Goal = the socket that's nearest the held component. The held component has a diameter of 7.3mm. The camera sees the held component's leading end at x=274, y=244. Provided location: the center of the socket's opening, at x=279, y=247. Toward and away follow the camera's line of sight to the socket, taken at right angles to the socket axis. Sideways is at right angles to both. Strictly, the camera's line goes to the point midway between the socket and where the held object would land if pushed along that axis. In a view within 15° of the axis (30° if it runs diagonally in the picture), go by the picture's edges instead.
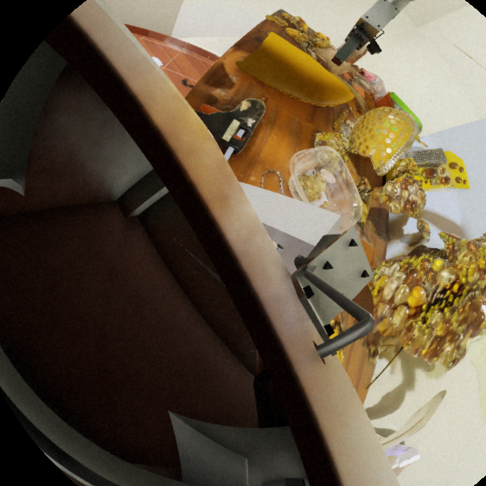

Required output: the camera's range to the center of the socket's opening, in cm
18.8 cm
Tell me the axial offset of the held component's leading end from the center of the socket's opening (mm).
1.3 mm
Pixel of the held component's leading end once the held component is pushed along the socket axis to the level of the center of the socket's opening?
x=275, y=243
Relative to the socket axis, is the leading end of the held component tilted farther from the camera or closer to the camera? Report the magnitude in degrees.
Unclear from this view: probably between 20° closer and 12° farther. I'd look again from closer, or from another side.
